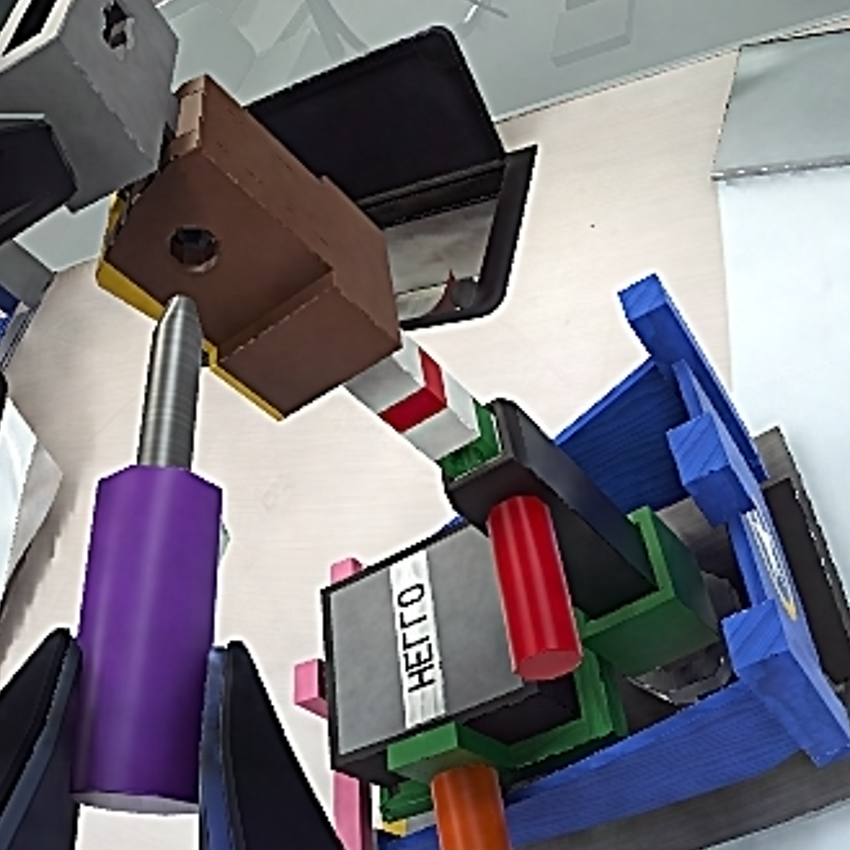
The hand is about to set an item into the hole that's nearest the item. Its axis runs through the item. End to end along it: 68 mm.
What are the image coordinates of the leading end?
[181, 302]

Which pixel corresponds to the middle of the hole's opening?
[192, 249]

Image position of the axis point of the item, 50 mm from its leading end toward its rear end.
[146, 649]

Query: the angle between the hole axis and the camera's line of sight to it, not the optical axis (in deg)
38°

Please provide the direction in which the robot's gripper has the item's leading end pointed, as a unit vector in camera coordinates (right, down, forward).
[0.02, -0.79, 0.61]

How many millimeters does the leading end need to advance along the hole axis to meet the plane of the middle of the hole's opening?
18.1 mm

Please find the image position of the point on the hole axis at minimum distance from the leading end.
[185, 326]

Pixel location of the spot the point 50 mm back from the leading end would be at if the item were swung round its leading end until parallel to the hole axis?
[156, 617]

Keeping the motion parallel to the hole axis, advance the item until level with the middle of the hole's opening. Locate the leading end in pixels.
[189, 226]

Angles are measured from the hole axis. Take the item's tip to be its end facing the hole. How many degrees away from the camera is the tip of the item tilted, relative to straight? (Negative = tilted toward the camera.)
-10°

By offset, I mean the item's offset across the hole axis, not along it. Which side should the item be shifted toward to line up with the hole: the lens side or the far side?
the far side

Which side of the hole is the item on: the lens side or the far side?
the lens side
